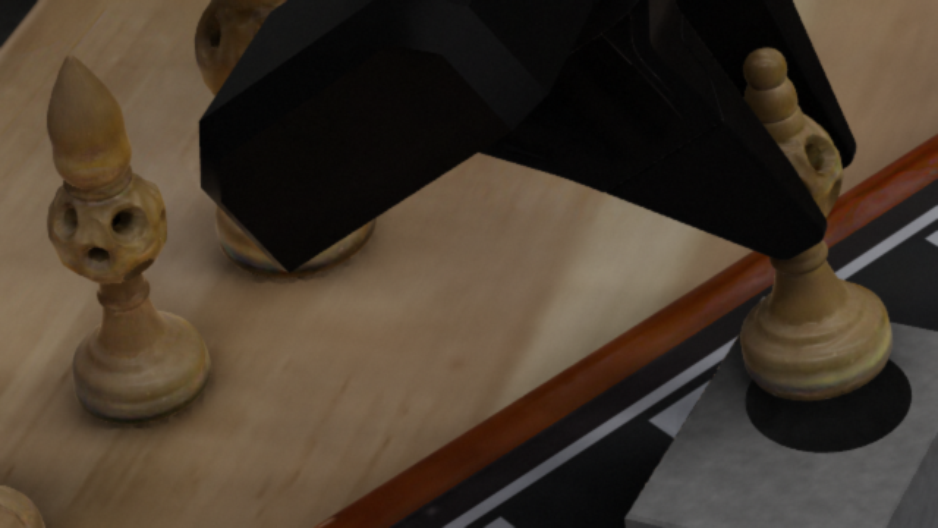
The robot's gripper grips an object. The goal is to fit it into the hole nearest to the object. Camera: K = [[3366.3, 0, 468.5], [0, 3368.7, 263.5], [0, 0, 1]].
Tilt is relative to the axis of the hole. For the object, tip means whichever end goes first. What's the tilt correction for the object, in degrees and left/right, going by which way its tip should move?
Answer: 6° left
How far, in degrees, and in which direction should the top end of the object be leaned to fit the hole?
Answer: 6° to the right
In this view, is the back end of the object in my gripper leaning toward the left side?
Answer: Yes
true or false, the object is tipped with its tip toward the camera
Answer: true
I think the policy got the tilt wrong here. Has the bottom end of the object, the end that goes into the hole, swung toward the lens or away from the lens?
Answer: toward
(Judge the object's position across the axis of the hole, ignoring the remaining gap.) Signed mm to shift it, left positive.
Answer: -0.9 mm
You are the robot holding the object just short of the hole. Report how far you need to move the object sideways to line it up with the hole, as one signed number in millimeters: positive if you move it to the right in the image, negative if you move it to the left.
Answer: +0.9 mm
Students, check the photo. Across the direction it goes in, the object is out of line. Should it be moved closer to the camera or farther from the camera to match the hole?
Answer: Closer
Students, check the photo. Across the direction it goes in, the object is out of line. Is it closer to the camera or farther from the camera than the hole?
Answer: Farther
